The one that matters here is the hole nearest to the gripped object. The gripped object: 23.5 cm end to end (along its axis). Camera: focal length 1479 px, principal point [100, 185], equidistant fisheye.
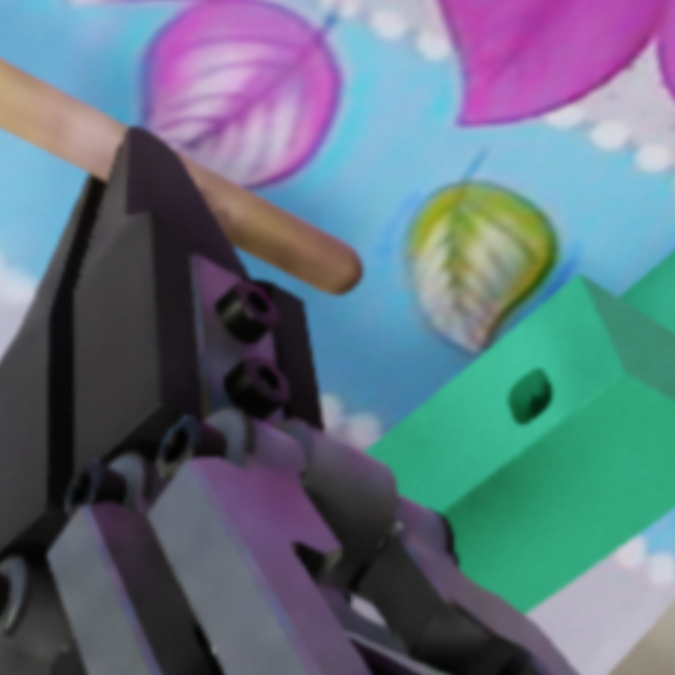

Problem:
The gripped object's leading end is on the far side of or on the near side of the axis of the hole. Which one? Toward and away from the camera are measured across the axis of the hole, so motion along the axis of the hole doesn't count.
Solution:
far side

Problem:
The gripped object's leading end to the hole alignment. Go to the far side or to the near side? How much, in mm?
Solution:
near side, 9.7 mm

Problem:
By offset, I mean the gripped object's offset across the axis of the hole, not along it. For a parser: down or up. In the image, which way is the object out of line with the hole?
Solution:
up

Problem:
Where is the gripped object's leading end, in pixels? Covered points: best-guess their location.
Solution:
[354, 277]

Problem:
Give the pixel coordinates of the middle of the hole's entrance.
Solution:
[530, 396]

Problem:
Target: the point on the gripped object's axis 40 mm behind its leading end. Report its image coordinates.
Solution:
[116, 153]

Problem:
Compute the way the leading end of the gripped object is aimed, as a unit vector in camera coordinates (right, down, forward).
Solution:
[0.80, 0.41, 0.44]

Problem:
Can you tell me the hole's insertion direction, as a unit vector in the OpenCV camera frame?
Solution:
[0.79, 0.41, 0.46]

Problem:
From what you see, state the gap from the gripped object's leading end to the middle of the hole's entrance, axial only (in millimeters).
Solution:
30.8 mm

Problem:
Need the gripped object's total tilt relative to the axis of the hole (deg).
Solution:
1 degree
